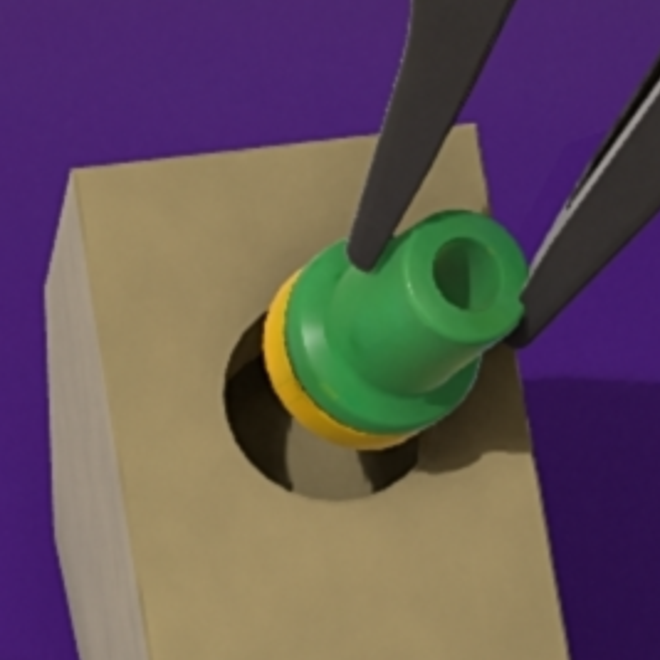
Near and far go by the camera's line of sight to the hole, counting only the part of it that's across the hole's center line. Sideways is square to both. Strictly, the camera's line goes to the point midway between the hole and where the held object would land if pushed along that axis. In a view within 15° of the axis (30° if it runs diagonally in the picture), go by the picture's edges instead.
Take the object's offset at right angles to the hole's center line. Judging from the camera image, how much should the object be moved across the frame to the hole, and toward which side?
0.6 mm toward the left

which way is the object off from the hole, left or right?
right

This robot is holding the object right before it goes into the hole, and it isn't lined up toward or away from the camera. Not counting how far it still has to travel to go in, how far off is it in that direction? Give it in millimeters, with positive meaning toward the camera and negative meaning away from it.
-4.0 mm

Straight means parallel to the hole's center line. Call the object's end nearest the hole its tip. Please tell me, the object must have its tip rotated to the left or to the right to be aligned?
To the right.
